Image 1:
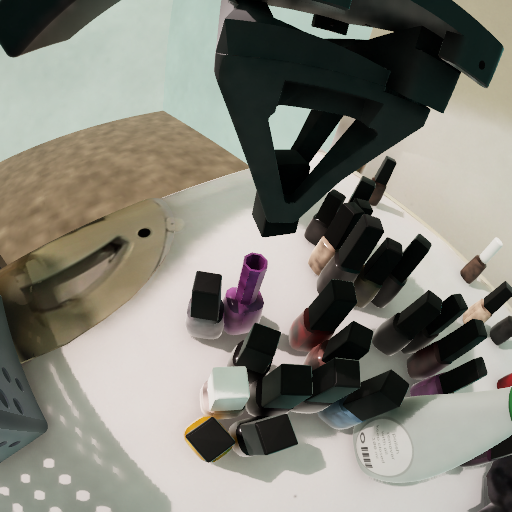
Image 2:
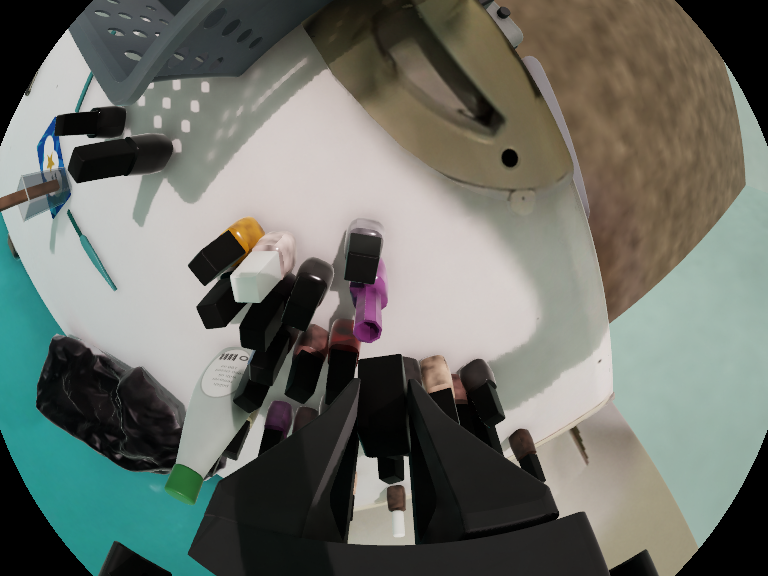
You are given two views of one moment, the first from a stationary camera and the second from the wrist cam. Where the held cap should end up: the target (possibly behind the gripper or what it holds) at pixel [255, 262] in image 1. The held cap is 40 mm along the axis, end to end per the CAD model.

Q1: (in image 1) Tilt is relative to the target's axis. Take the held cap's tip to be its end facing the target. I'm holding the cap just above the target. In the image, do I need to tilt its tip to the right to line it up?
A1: No
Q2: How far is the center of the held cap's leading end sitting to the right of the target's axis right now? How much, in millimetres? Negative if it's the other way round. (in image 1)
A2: 2.9
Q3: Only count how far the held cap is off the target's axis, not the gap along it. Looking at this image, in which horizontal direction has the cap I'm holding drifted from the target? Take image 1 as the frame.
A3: To the right.
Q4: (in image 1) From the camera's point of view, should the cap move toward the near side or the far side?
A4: Toward the near side.
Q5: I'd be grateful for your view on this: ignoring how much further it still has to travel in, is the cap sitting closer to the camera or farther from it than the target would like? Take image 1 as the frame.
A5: farther
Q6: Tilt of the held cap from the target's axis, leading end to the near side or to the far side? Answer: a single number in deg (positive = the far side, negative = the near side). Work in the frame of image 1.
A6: 2
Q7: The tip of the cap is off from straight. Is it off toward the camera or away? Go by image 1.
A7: away
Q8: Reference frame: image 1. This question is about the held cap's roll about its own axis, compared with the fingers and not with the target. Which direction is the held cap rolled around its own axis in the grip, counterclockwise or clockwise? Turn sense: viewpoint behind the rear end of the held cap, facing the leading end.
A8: counterclockwise
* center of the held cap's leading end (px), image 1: [273, 222]
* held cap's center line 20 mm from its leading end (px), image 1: [280, 192]
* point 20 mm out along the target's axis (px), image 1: [263, 238]
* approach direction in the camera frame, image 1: [-0.19, 0.65, 0.73]
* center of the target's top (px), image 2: [367, 331]
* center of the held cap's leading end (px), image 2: [382, 373]
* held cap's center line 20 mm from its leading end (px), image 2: [383, 405]
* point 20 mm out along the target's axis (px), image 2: [366, 356]
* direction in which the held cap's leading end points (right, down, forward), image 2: [-0.02, -0.36, 0.93]
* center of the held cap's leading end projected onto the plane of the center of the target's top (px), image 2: [381, 341]
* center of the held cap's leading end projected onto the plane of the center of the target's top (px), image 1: [263, 252]
